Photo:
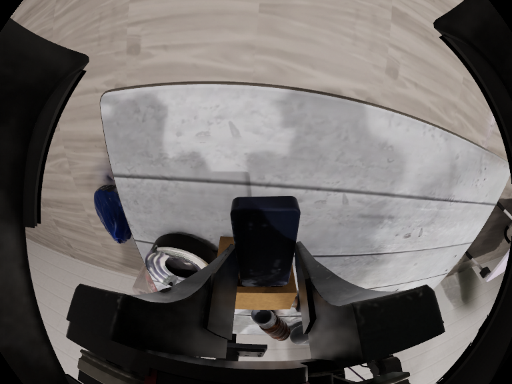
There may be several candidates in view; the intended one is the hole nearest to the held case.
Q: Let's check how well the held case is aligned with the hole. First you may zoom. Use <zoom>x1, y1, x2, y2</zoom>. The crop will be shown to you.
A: <zoom>220, 180, 380, 340</zoom>
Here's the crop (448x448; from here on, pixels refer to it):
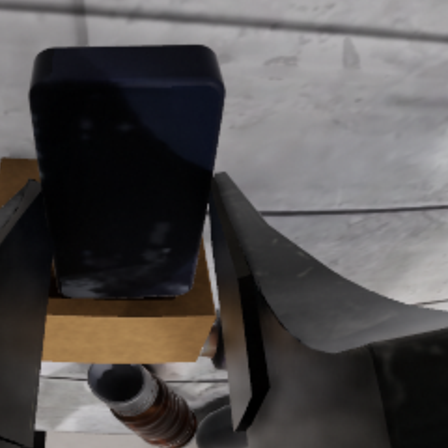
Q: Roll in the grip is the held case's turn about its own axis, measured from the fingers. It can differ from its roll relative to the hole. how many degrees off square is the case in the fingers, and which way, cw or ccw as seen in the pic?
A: 2.1° ccw
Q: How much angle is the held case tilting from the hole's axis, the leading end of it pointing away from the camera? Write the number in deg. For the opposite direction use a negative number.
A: 3.6
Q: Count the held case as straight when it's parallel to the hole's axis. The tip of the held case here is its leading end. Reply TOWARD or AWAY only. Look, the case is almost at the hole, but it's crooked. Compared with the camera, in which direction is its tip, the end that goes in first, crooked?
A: AWAY
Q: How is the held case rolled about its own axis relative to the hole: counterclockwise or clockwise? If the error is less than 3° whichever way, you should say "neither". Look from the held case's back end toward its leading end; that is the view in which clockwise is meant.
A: neither
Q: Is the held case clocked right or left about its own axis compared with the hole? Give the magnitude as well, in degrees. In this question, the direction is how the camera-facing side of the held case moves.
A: left, 0.9°
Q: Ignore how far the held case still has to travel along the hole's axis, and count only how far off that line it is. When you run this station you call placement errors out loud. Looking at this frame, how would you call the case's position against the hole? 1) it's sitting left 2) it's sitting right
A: 2
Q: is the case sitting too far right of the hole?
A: yes
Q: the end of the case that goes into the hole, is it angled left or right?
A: right
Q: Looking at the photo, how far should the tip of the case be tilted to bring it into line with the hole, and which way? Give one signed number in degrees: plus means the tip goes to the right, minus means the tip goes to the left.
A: -4.9°
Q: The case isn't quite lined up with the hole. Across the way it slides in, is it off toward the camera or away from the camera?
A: toward
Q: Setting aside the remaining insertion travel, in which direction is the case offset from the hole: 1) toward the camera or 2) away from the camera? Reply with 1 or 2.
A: 1
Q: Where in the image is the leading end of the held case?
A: [124, 281]
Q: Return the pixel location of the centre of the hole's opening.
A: [110, 281]
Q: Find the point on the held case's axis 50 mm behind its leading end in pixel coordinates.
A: [126, 178]
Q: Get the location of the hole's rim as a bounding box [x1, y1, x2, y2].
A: [43, 262, 176, 300]
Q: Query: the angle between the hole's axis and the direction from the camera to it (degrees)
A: 33.5°
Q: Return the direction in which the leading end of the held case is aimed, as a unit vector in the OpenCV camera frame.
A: [0.02, 0.82, 0.58]
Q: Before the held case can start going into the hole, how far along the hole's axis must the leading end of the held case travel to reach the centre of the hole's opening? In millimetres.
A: 4.6 mm
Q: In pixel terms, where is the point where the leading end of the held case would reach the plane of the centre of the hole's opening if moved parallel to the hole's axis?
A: [123, 289]
